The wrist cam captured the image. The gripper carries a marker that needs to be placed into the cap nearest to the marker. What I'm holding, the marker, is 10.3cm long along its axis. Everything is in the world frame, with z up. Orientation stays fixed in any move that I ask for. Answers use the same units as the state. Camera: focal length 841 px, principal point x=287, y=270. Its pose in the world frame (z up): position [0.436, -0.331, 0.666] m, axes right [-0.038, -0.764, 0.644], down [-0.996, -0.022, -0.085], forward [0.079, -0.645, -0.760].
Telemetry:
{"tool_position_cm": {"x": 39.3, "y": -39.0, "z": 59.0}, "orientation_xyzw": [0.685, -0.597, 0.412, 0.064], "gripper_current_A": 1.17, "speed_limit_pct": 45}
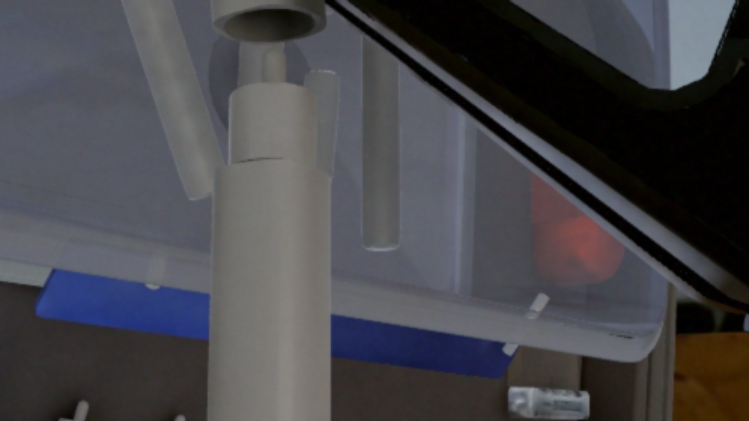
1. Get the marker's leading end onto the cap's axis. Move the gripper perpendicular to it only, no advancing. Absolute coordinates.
{"x": 39.3, "y": -39.0, "z": 59.0}
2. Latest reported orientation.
[0.685, -0.597, 0.412, 0.064]
